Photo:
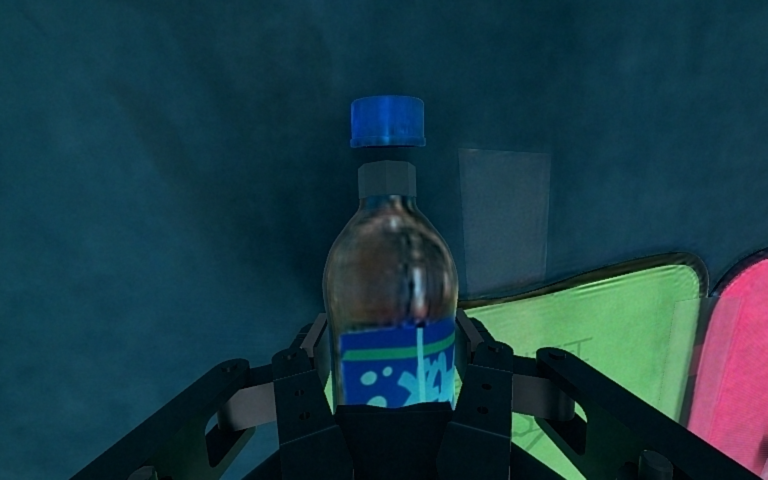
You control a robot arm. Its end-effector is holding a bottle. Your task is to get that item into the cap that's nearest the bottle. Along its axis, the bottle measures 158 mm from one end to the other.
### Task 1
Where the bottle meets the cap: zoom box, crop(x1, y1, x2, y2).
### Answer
crop(240, 50, 540, 350)
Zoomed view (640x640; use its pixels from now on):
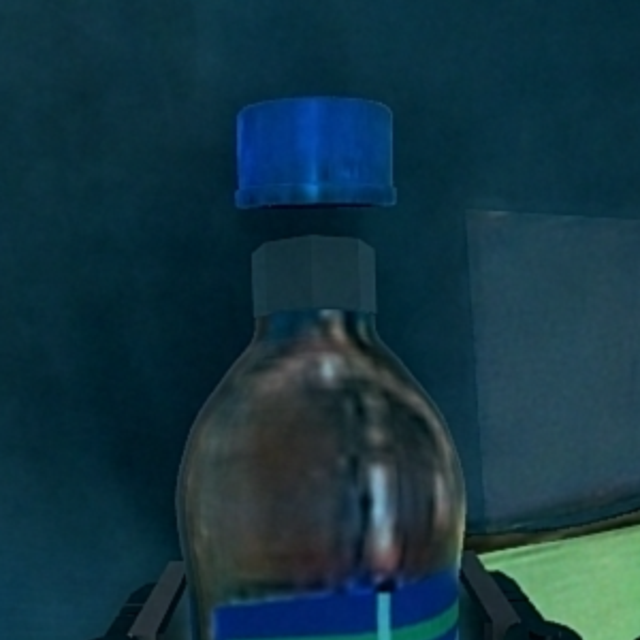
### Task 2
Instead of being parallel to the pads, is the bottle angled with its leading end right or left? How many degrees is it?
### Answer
1° right
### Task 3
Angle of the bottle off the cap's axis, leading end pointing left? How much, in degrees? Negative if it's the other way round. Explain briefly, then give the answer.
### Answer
Leading end at [312, 251]
50 mm back along its center line: [320, 487]
If it were straight, that would be at [316, 472]
The difference has a component of 3.7 px right
At about 4.51 px/mm, that's 3.7 / 4.51 = 0.8 mm
Its back end leans asin(0.8 / 50) = 1° that way, so its leading end points left
Answer: +1
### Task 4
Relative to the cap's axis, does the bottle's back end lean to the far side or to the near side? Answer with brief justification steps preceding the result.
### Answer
If it were straight, the bottle would be seen about 92° from end-on
It's seen about 76° from end-on
Its back end leans 92 - 76 = 16° to the near side, so its leading end points to the far side
Answer: near side
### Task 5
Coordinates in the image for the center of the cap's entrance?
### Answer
[315, 206]
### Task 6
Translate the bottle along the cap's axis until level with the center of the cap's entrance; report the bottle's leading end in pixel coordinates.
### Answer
[311, 207]
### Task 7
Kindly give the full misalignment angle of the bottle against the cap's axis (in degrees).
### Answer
15
